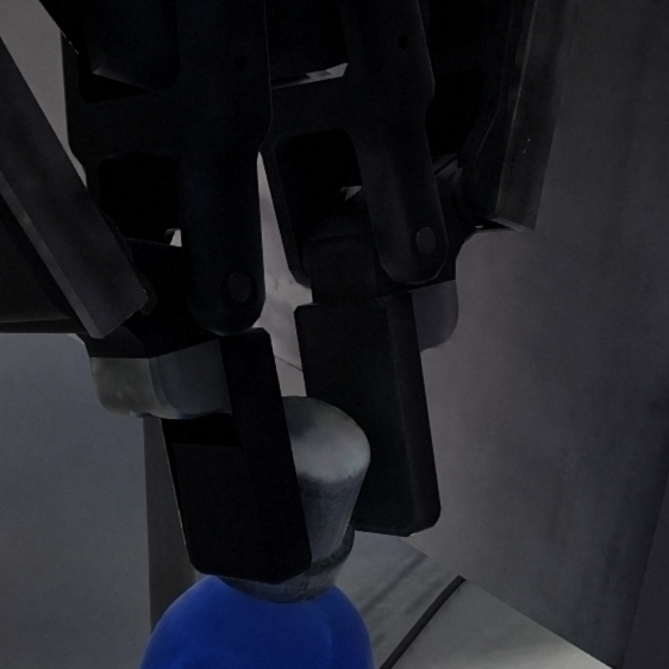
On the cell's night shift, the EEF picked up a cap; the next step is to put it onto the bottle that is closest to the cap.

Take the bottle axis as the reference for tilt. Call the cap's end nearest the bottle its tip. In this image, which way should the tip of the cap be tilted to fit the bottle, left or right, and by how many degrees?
Right, 14 degrees
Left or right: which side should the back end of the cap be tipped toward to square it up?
Left
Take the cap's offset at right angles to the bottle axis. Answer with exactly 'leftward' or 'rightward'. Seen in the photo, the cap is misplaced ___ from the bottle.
rightward
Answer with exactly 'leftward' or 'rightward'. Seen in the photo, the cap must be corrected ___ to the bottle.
leftward
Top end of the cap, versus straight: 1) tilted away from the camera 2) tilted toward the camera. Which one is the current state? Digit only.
2
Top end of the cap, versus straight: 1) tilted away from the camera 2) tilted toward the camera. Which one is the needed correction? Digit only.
1
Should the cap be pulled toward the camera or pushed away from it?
pulled
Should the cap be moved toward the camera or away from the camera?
toward the camera
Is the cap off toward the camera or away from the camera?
away from the camera
